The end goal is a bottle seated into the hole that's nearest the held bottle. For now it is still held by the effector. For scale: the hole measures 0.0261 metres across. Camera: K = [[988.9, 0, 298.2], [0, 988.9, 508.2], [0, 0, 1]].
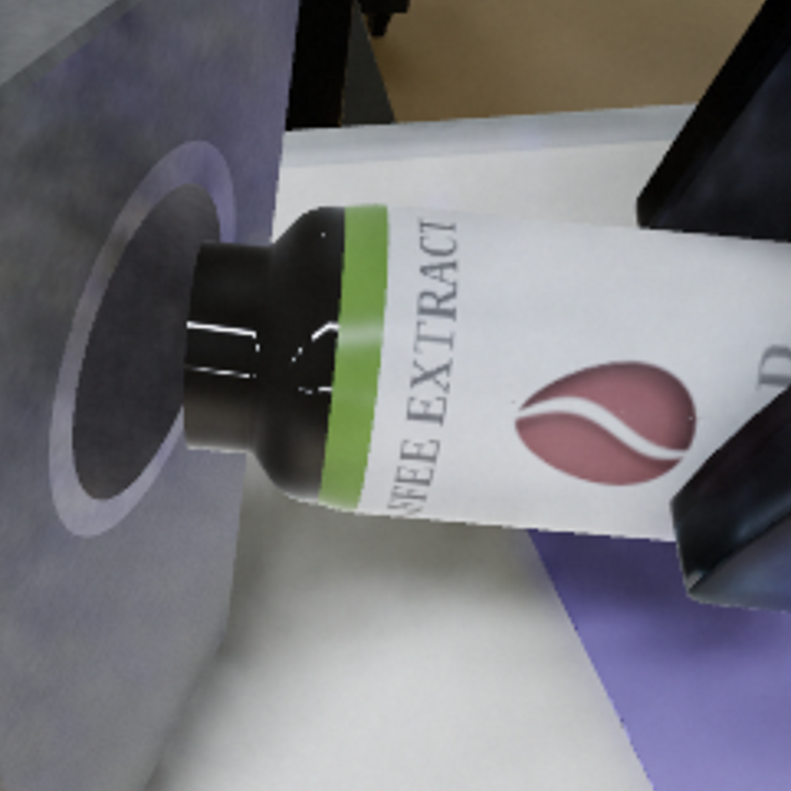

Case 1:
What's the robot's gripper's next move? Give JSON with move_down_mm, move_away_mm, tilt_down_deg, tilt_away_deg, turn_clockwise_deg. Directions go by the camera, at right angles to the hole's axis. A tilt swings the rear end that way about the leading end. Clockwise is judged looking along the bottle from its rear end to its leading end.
{"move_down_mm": 1.2, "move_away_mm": 1.6, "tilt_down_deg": 14, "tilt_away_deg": -11, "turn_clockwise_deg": 0}
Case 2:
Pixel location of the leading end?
(196, 345)
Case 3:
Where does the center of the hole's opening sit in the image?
(154, 347)
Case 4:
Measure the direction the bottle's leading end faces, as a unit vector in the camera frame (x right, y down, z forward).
[-1.00, -0.09, -0.02]
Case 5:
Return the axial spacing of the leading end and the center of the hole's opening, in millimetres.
4
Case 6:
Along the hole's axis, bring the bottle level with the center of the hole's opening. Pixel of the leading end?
(152, 330)
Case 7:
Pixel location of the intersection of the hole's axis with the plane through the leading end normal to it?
(197, 362)
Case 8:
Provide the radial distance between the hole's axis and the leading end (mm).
2
